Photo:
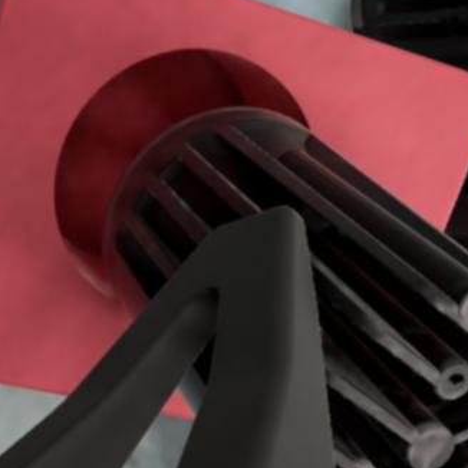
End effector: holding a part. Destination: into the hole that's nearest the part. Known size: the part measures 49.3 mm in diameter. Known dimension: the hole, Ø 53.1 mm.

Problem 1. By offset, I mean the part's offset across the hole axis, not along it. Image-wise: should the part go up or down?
Up
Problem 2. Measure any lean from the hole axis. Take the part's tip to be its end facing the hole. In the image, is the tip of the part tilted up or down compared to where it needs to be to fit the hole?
up
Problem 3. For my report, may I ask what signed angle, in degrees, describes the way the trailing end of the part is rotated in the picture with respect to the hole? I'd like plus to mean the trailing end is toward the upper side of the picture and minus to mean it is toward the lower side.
-5.3°
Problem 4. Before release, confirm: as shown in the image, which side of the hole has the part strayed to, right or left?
Right
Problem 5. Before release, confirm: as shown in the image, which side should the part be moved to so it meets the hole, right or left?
Left
